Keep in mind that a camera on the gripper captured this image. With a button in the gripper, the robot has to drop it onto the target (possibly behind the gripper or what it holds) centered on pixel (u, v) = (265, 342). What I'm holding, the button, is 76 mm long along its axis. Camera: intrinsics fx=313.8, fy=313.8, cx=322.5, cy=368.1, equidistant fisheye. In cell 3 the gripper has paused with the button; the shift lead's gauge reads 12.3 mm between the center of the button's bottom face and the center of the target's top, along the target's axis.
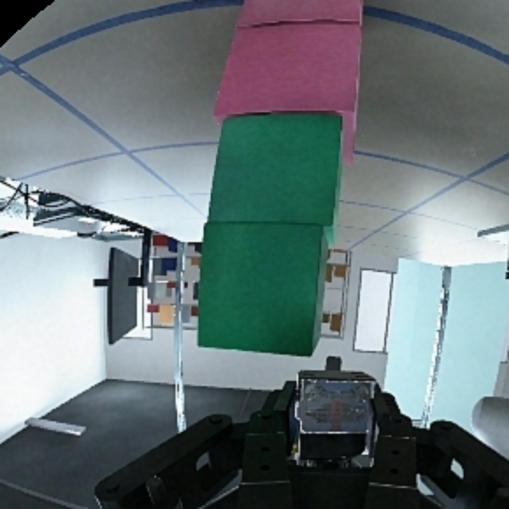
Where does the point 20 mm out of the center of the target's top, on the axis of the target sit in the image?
[264, 383]

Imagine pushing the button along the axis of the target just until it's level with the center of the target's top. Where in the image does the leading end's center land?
[337, 348]

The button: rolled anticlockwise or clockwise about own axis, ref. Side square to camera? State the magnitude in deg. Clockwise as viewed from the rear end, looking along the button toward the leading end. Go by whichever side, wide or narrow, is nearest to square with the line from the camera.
Clockwise, 8°

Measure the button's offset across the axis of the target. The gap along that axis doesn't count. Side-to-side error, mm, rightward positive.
33.0 mm

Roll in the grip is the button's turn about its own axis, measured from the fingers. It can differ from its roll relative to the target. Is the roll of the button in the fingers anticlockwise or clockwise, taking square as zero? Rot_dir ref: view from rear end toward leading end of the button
Clockwise

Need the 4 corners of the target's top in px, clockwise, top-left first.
[195, 347], [235, 331], [320, 339], [311, 357]

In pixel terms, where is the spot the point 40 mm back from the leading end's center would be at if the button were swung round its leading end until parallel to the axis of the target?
[327, 450]

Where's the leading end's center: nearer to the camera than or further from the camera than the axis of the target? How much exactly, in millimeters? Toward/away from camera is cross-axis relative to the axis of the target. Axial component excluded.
Unclear from this view: probably between 7.0 mm nearer and 10.0 mm further. A closer look or another angle would help.

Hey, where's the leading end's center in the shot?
[335, 374]

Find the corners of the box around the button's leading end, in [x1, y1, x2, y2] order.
[297, 369, 378, 379]

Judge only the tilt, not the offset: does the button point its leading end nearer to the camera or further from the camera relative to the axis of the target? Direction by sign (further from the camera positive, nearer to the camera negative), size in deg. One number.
7

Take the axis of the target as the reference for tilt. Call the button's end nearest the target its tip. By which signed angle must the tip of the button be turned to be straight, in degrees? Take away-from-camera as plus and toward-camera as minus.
-7°

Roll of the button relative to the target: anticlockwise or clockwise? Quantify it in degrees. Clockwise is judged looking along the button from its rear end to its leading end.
Clockwise, 8°

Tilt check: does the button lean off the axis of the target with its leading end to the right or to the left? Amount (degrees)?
Left, 2°
